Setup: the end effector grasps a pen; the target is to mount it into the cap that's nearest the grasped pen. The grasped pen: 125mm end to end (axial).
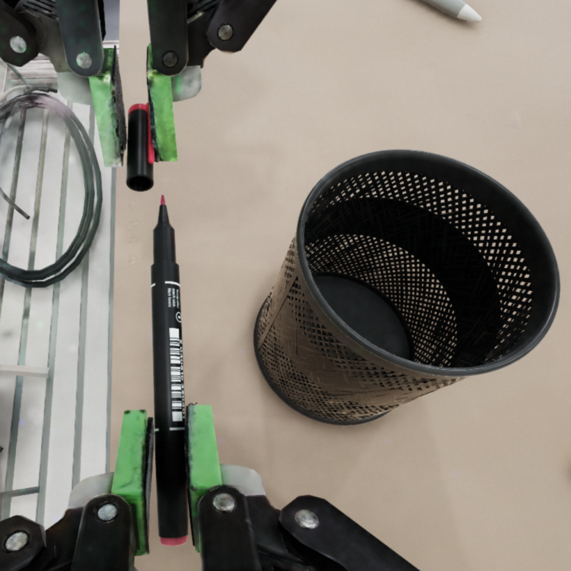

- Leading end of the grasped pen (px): [162, 194]
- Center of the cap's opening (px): [140, 183]
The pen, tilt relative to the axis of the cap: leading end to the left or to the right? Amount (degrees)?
Left, 1 degree
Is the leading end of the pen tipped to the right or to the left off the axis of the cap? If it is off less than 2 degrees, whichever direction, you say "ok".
ok
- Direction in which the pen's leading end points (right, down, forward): [-0.05, -0.95, 0.31]
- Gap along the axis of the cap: 3 mm
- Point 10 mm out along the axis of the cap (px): [139, 204]
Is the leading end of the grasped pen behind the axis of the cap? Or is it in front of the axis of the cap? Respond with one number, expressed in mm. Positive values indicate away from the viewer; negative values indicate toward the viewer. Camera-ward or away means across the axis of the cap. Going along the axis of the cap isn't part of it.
4
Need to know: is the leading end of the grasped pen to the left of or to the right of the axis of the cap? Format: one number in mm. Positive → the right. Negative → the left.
9
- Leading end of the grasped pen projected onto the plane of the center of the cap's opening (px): [162, 189]
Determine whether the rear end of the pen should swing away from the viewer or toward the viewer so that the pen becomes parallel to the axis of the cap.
Toward
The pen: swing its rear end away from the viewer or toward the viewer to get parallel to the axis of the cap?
Toward
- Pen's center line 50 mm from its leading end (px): [166, 315]
